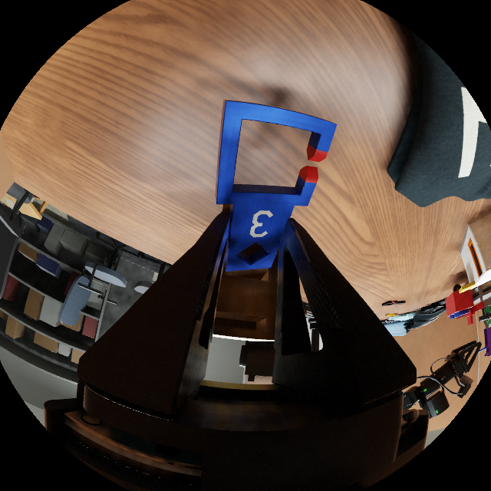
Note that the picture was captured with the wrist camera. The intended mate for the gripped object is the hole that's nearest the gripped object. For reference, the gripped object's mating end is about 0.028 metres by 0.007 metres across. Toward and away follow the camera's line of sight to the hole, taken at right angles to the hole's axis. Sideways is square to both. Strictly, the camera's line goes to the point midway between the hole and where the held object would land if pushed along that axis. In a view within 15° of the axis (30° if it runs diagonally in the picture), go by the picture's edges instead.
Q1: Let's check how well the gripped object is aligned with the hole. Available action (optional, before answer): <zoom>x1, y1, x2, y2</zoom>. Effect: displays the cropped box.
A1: <zoom>120, 60, 370, 310</zoom>
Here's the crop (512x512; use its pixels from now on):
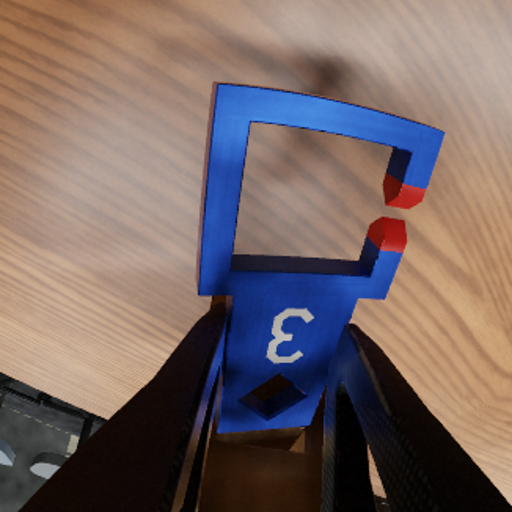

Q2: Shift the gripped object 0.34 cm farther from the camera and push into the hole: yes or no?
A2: No. That move goes the wrong way. Tilt the gripped object's back end 6 deg right and 13 deg closer to the camera, pivoting on its leading end. Roll it 15 deg clockwise, as seen from its back end. Shift the gripped object 0.34 cm closer to the camera. Then push it straight in.

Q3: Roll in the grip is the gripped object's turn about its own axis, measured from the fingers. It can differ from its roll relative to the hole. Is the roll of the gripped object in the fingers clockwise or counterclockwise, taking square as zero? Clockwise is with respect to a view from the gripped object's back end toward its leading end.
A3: Counterclockwise
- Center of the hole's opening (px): (257, 433)
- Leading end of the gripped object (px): (262, 420)
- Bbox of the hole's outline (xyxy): [206, 413, 305, 452]
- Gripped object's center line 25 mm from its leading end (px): (277, 358)
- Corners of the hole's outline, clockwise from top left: (210, 413), (305, 427), (304, 452), (206, 438)
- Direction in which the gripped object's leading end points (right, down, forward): [-0.14, 0.69, 0.71]
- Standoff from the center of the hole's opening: 0.25 cm
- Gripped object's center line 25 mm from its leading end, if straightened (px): (281, 379)
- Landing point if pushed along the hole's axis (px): (261, 423)
